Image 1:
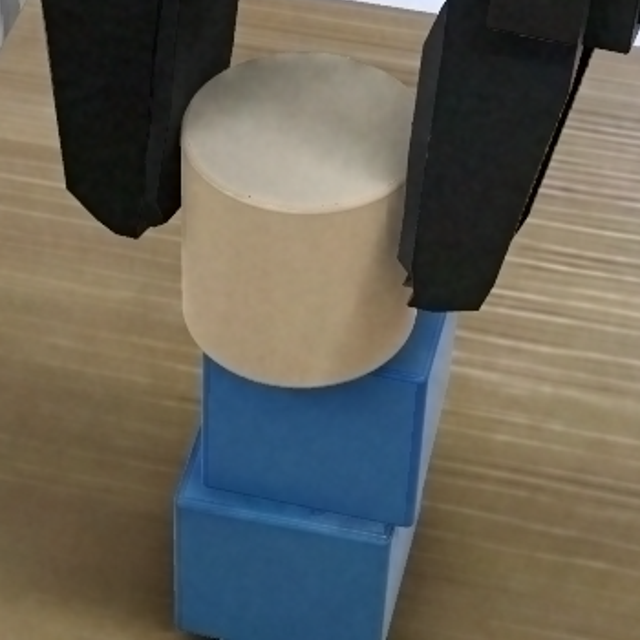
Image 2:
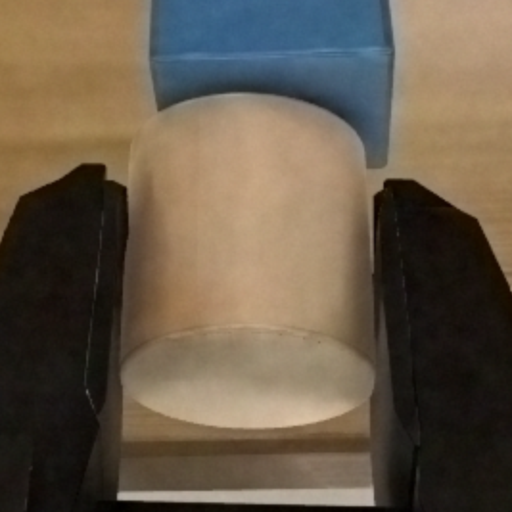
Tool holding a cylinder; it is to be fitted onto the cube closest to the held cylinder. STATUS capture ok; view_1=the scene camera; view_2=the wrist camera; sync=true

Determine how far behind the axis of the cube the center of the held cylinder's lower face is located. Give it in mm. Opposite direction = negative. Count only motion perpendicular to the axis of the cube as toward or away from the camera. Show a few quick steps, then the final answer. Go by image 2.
Image 2: leading end at x=247, y=152, cube at x=274, y=117
Image 1: leading end at x=300, y=304, cube at x=339, y=282
Let g be the gap along the axis, d the offset away from image 2's camera, and s the offset to the right in image 2
s ≈ -3.4 mm
In image 2 it looks 4.2 mm out along the axis: 0.86 g + 0.51 d + 0.01 s = 4.2
In image 1 it looks -3.0 mm out along the axis: 0.72 g - 0.68 d - 0.15 s = -3.0
Solving: g = 1.1 mm, d = 6.4 mm
=> 6.4
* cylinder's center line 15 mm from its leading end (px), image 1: x=302, y=215
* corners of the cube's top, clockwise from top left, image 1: x=257, y=190, x=470, y=229, x=429, y=382, x=199, y=338
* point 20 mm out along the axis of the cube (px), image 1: x=345, y=164
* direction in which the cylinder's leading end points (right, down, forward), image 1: [-0.03, 0.77, 0.64]
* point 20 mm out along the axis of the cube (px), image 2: x=278, y=272
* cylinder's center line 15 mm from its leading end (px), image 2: x=246, y=265
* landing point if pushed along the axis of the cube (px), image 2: x=247, y=144
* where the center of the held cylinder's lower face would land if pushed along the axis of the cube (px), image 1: x=299, y=310
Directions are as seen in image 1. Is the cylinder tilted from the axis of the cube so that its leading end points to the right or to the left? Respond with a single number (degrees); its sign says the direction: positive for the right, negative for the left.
1
